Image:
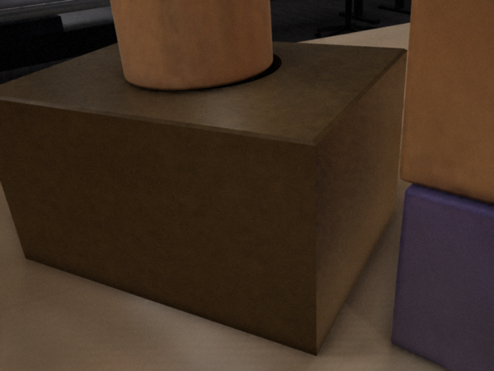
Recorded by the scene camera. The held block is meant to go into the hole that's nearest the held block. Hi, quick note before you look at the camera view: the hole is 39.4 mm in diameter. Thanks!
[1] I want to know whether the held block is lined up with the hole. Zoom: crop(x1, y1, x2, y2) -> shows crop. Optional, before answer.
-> crop(70, 0, 340, 270)
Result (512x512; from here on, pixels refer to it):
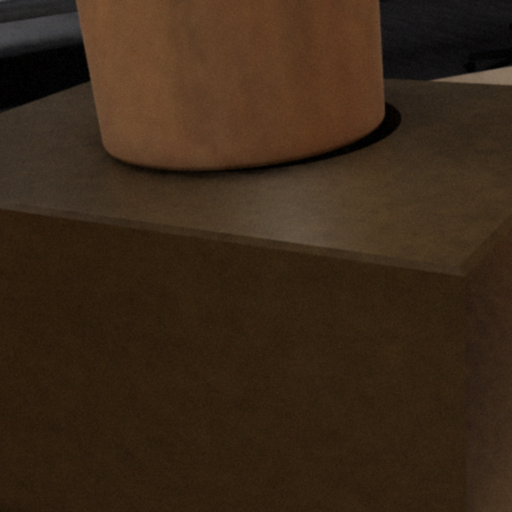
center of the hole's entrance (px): (260, 126)
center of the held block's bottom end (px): (245, 127)
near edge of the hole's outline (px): (265, 169)
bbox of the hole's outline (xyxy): [116, 90, 401, 171]
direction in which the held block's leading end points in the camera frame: [0.08, 0.88, 0.47]

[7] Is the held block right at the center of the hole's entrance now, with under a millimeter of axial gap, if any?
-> yes
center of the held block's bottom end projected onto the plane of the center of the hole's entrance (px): (246, 130)
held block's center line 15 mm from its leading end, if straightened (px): (232, 12)

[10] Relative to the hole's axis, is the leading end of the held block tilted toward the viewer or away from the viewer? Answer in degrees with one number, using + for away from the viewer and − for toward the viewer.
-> 0

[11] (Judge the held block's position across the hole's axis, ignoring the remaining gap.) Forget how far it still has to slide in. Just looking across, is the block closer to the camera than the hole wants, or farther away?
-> closer

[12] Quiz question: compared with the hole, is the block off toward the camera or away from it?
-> Toward it

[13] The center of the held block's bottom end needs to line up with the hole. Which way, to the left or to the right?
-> right
